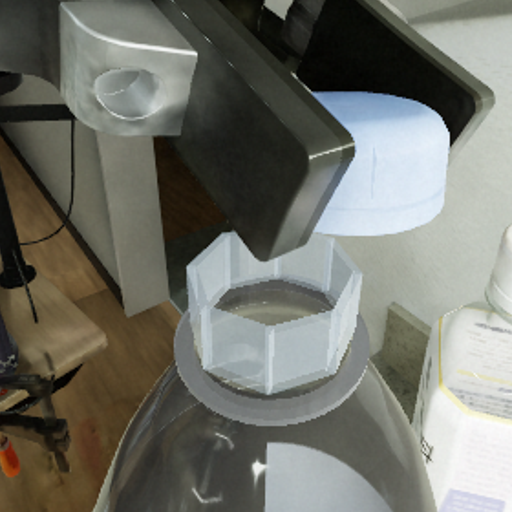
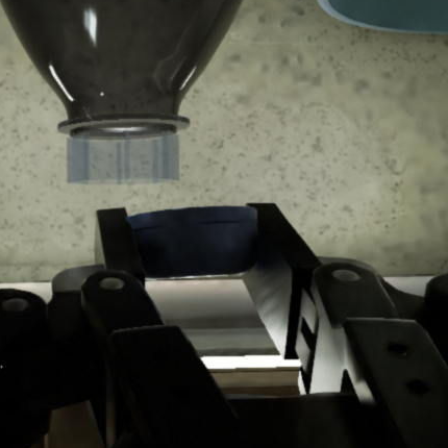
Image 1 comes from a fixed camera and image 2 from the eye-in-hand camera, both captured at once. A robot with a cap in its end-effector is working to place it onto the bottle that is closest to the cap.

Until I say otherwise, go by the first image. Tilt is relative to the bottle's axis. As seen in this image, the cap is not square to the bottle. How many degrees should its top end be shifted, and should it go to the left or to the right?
2 degrees, to the right
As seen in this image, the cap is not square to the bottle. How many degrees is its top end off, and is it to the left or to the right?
2 degrees, to the left
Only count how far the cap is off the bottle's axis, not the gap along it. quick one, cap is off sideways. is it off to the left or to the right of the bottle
to the right
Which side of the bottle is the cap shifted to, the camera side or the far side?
The far side, 11 mm.
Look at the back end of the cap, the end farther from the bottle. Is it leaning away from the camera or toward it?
Away
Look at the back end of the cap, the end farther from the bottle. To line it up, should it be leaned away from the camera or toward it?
Toward it
